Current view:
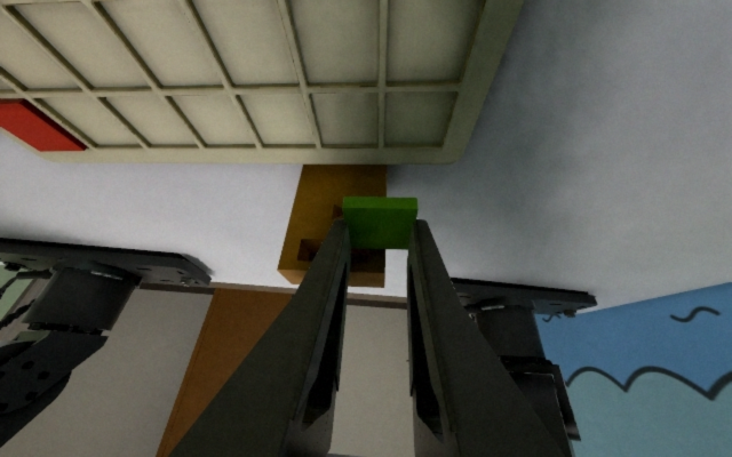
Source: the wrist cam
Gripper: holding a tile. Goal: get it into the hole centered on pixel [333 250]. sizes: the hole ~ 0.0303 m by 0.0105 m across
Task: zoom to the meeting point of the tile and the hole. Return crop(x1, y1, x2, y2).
crop(280, 80, 600, 400)
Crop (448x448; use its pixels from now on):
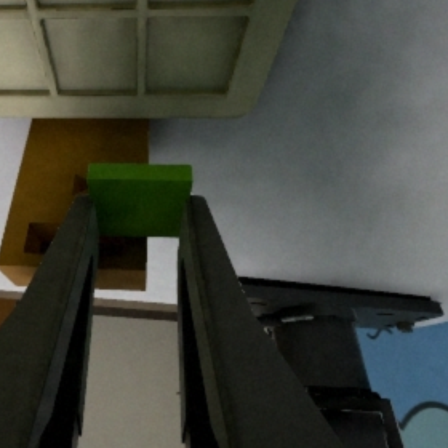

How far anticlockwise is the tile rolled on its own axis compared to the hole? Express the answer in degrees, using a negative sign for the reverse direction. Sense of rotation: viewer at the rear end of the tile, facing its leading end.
1

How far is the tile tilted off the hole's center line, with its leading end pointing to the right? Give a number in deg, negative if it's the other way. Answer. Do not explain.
-3

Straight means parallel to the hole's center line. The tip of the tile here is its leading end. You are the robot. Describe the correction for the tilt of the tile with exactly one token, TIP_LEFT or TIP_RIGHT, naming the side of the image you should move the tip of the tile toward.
TIP_RIGHT

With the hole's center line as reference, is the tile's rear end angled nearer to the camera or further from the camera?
further

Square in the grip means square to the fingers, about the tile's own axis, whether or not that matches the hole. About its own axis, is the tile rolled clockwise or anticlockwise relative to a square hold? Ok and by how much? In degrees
anticlockwise, 1 degree

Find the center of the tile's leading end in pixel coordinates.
(138, 229)

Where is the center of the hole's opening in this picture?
(74, 238)

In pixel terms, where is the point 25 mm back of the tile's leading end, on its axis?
(139, 171)

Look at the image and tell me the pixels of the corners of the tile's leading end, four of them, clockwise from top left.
(97, 221), (180, 223), (181, 238), (95, 236)

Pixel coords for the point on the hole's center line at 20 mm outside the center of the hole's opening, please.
(60, 206)

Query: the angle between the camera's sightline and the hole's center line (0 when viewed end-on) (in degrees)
27 degrees

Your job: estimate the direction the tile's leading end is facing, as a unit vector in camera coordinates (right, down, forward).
[0.03, 0.60, 0.80]

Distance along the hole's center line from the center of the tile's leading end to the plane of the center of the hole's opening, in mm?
4 mm

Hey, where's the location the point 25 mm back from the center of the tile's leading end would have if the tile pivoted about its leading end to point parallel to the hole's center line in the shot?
(137, 182)

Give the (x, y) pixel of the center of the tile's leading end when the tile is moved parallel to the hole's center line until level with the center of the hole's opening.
(138, 235)
